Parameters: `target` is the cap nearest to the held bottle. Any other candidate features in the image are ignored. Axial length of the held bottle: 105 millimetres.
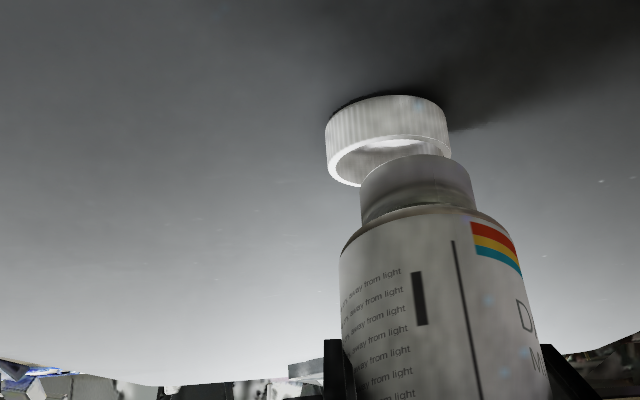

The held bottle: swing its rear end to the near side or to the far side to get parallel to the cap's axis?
Far side
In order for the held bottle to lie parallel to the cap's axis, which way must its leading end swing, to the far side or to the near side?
Near side
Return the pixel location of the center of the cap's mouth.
(389, 164)
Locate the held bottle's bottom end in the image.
(414, 190)
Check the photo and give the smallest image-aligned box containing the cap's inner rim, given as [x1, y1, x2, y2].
[335, 139, 444, 185]
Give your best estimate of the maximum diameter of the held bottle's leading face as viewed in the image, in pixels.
112 px
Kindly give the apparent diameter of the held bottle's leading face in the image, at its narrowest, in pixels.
67 px
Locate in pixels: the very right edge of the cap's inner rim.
(444, 156)
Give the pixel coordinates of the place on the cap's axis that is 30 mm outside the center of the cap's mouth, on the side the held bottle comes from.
(399, 253)
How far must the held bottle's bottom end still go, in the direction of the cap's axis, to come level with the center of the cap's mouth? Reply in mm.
10 mm
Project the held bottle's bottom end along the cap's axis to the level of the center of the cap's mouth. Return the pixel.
(410, 161)
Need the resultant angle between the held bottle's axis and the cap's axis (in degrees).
16 degrees
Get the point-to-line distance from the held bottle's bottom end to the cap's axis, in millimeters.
7 mm
